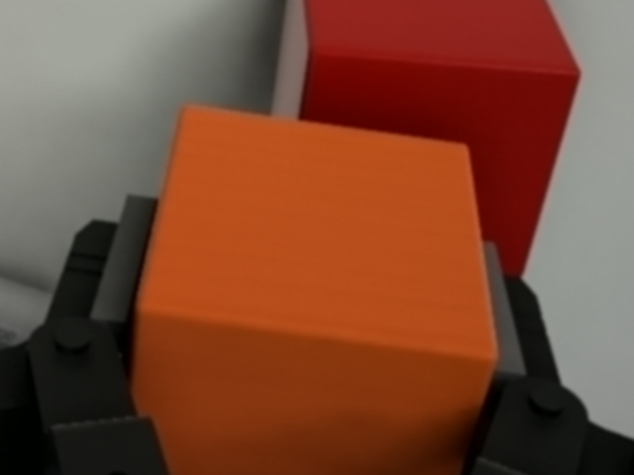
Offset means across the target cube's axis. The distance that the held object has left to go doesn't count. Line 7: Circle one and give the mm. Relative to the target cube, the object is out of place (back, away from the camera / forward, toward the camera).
Back, away from the camera, 2 mm
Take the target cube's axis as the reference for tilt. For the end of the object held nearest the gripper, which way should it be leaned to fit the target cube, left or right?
right
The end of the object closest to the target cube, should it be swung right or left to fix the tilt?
It should be swung left.
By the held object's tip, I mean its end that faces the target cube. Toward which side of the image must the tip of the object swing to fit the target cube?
Left
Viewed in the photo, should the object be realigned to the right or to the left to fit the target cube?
Right
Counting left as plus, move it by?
-24 mm
